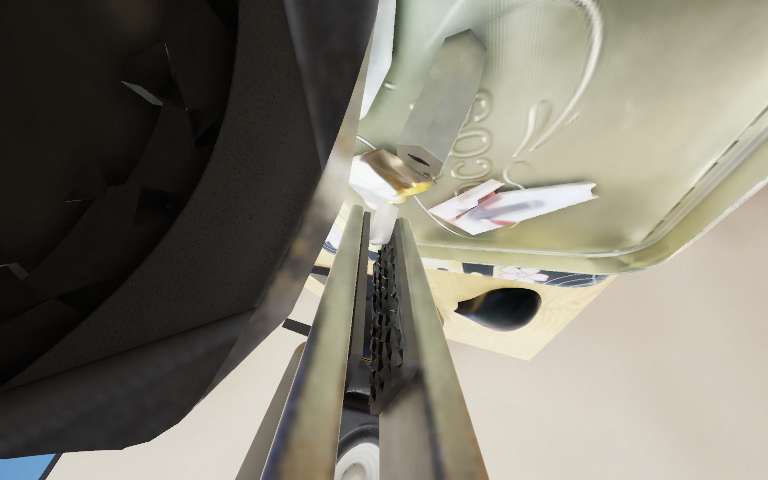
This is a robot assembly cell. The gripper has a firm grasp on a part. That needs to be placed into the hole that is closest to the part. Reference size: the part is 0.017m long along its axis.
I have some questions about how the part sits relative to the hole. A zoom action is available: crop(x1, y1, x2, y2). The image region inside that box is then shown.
crop(300, 130, 470, 300)
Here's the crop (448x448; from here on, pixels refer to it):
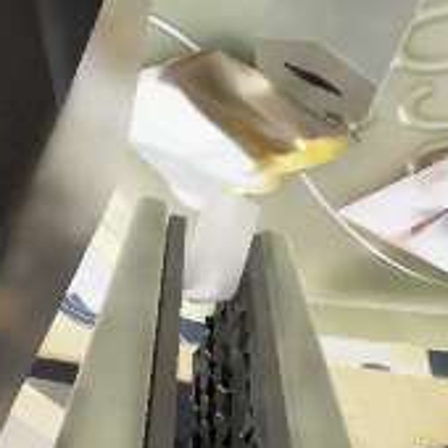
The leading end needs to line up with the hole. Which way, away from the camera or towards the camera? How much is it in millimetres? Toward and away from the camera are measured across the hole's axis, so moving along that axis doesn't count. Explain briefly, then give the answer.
Leading end at (236, 194), hole at (312, 79)
Gap along the axis ≈ 16.5 mm
Pushed straight in, it lands at (291, 80)
Its miss has a component of 10.6 px away from the camera
Scale that way ≈ 3.29 px/mm
Offset = 10.6 / 3.29 = 3.2 mm
So: 3.2 mm towards
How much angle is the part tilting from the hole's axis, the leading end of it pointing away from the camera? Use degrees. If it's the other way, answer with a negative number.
29
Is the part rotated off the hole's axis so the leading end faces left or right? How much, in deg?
7 degrees left
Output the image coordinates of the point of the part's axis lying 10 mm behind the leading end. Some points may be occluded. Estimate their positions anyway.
(216, 256)
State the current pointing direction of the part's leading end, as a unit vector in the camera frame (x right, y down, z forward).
[0.25, -0.82, 0.51]
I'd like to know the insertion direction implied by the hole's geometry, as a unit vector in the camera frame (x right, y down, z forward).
[0.43, -0.90, 0.04]
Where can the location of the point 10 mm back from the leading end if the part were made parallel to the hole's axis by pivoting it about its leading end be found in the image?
(202, 264)
